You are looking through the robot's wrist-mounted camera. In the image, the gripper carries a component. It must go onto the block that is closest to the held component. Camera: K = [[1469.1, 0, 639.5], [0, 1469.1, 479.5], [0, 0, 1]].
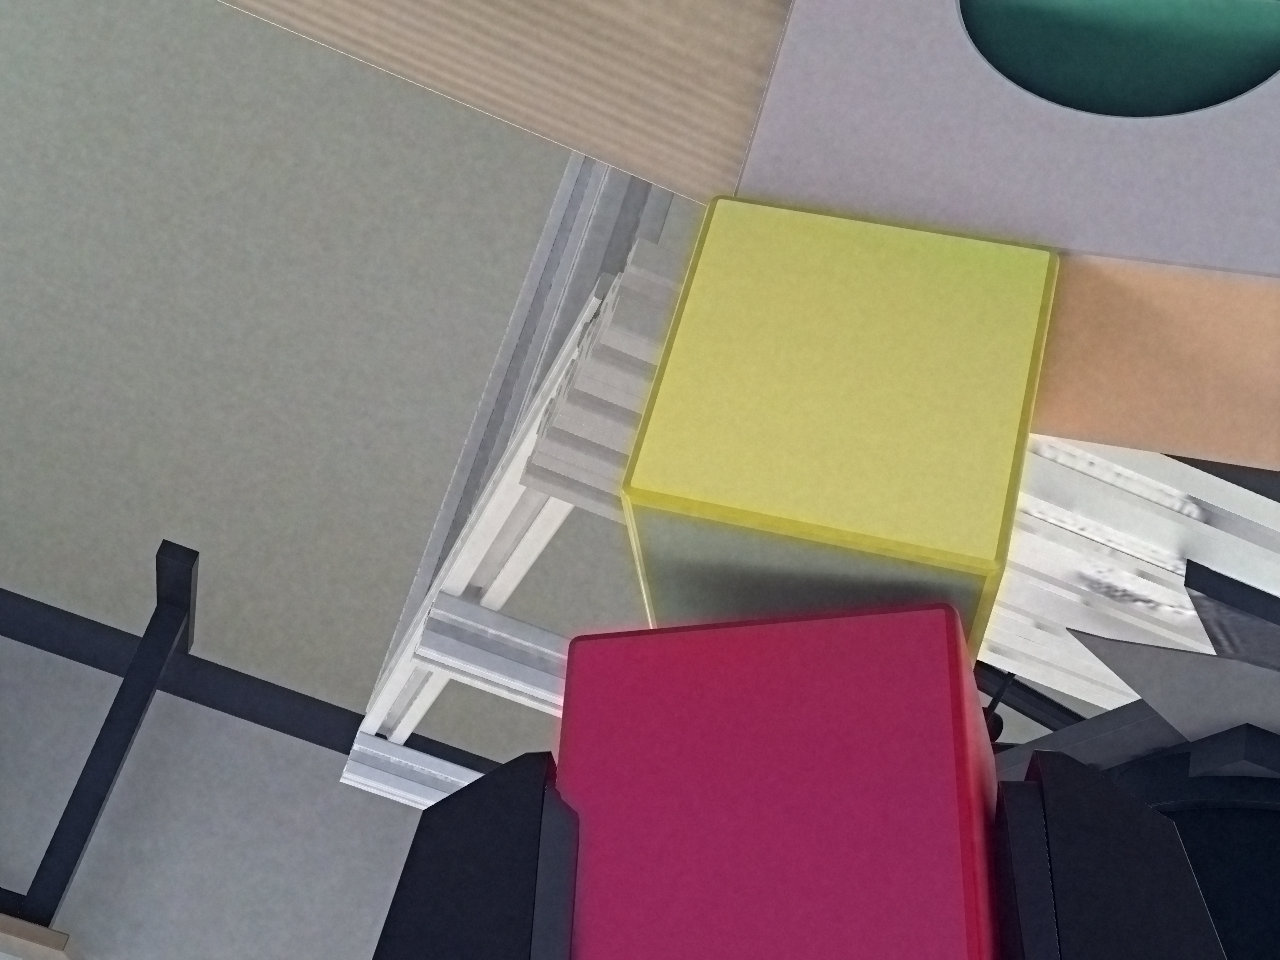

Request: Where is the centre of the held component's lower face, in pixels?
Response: (792, 694)
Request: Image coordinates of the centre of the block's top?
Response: (803, 611)
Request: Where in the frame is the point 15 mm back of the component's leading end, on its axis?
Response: (792, 869)
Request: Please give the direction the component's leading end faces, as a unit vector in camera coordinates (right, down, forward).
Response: [0.06, -0.83, 0.55]
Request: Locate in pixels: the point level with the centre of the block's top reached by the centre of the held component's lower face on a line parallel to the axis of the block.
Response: (806, 634)
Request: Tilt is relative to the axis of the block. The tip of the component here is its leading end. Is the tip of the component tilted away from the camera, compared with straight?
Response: Yes
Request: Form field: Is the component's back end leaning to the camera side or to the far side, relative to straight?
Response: The back end leans 7° to the camera side.
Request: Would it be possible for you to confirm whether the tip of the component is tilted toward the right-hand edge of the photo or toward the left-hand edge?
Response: It is tilted toward the left-hand edge.
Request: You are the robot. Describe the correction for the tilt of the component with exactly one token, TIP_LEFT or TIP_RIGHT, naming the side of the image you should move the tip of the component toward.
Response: TIP_RIGHT
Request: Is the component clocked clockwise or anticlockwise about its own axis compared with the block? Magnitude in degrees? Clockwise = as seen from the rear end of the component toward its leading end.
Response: 13° anticlockwise
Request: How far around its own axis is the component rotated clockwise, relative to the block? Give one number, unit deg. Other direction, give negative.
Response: -13
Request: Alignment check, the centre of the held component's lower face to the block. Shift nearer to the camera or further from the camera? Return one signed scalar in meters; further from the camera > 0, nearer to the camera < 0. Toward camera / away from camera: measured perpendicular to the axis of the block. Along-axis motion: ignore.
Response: -0.005
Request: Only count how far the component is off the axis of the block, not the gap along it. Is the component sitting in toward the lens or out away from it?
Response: out
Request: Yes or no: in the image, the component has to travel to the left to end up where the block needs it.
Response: Yes
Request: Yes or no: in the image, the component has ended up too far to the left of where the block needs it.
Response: No
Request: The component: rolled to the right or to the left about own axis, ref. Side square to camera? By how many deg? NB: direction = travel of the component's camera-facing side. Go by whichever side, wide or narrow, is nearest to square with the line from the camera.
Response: 12° left
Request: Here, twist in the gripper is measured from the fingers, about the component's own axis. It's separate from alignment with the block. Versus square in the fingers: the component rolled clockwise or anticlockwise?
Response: Anticlockwise
